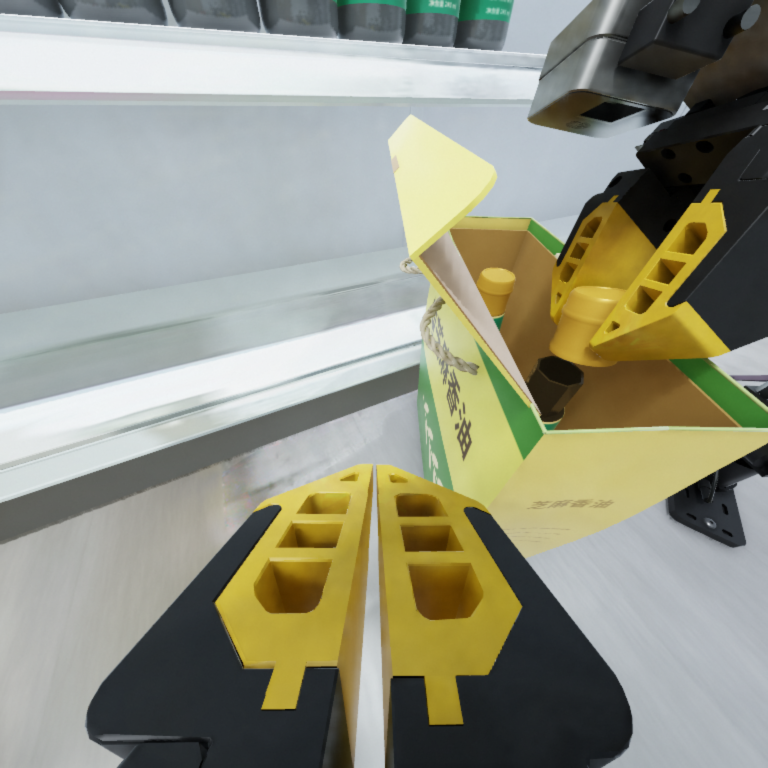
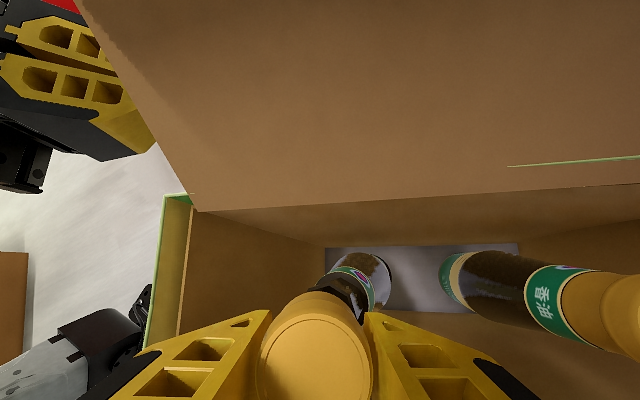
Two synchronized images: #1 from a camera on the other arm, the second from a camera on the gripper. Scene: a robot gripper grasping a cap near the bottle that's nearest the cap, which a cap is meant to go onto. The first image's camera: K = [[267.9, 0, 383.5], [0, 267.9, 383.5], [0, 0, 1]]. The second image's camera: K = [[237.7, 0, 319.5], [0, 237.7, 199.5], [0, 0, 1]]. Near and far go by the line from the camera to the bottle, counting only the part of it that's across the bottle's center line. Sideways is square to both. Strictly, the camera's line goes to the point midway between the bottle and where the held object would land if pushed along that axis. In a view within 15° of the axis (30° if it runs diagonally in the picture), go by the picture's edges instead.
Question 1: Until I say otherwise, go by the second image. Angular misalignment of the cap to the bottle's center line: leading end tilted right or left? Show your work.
Leading end at (316, 335)
30 mm back along its center line: (314, 368)
If it were straight, that would be at (287, 367)
The difference has a component of 25.2 px right
At about 3.4 px/mm, that's 25.2 / 3.4 = 7.4 mm
Its rear end leans asin(7.4 / 30) = 14° that way, so its leading end points left
So: left
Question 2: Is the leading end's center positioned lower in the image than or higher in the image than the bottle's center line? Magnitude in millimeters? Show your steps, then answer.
Leading end at (316, 335), bottle at (326, 314)
Gap along the axis ≈ 14.7 mm
Pushed straight on, it lands at (325, 326)
Its miss has a component of 11.6 px down in the image
Scale that way ≈ 2.38 px/mm
Offset = 11.6 / 2.38 = 4.9 mm
So: lower, 4.9 mm
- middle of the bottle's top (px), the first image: (560, 370)
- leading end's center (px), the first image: (581, 352)
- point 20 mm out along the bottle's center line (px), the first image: (577, 345)
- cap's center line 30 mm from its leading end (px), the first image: (604, 300)
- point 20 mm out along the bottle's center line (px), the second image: (313, 325)
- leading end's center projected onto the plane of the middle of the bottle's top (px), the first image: (568, 370)
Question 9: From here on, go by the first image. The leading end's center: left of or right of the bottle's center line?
right
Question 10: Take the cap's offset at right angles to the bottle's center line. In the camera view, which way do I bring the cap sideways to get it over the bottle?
To the left
